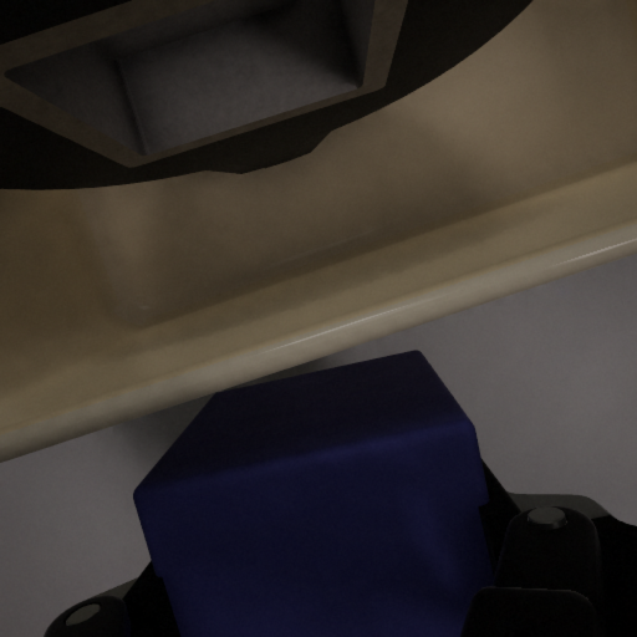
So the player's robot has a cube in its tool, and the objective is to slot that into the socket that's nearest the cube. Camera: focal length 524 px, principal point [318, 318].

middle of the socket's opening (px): [228, 82]
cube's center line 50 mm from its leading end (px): [356, 603]
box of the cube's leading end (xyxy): [127, 347, 475, 491]
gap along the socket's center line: 70 mm
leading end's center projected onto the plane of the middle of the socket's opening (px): [213, 92]
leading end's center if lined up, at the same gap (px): [324, 401]
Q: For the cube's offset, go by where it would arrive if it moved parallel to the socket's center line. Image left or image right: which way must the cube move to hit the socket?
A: Image right
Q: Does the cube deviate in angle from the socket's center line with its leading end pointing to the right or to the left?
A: right
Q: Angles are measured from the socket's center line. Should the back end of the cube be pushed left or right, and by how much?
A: Right, 3°
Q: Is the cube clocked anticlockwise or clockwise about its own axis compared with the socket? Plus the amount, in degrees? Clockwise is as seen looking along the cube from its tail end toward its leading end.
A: anticlockwise, 1°
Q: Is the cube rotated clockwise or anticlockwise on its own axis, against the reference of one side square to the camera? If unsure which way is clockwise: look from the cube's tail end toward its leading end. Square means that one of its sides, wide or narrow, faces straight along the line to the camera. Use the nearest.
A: anticlockwise
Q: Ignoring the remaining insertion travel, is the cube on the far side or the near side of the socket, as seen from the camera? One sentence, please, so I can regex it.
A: It is on the far side.
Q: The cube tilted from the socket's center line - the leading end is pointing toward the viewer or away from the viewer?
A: toward
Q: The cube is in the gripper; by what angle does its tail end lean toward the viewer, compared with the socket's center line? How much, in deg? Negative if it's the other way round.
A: -3
